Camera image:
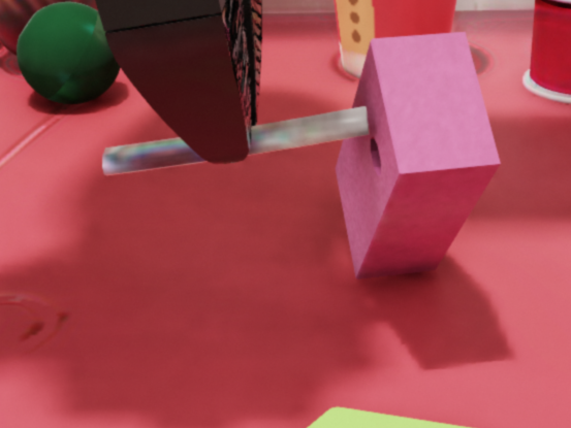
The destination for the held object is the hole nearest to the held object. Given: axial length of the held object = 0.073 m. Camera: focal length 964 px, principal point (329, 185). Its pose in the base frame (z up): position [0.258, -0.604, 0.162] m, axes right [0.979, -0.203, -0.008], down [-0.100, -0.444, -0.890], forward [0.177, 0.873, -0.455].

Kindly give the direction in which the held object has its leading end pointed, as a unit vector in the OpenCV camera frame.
[0.98, -0.15, -0.14]

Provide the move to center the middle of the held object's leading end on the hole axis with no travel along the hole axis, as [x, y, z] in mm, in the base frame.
[0.0, -3.0, -9.3]

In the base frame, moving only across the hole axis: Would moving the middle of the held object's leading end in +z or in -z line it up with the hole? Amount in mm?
-z, 9.3 mm

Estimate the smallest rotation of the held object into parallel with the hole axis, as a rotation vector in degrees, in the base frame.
[0, 11, 15]

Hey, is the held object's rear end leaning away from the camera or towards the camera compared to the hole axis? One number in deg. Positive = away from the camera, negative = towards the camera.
18.1

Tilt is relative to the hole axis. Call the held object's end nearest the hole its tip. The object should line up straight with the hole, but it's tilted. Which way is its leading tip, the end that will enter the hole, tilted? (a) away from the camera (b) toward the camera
b

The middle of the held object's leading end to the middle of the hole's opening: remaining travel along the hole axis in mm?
1.5 mm

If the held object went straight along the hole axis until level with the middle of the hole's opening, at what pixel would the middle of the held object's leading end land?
(373, 119)

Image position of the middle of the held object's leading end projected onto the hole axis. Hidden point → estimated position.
(369, 156)

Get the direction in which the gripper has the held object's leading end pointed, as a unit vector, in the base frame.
[0.95, -0.26, 0.19]

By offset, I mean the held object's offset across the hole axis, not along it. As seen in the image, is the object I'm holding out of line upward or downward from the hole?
upward

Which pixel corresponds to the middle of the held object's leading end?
(367, 120)

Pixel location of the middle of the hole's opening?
(375, 156)

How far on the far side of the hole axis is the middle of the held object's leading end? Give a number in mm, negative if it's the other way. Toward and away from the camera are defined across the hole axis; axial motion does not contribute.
-1.2
